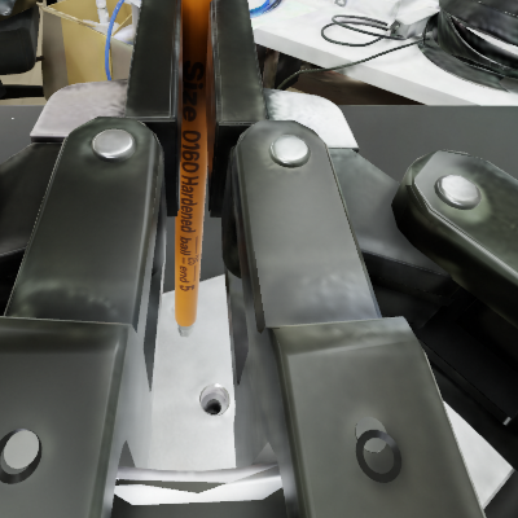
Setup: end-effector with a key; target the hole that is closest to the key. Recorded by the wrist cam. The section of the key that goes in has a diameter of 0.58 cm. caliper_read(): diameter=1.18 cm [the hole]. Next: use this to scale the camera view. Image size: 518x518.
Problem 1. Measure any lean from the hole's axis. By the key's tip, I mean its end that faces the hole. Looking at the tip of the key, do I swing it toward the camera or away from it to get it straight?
Toward
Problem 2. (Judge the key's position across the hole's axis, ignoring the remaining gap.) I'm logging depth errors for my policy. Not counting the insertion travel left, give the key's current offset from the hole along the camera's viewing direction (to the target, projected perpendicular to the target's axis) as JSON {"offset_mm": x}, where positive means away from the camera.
{"offset_mm": 1.3}
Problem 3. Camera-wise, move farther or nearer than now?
Nearer
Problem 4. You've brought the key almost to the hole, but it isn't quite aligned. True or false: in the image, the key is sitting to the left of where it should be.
True
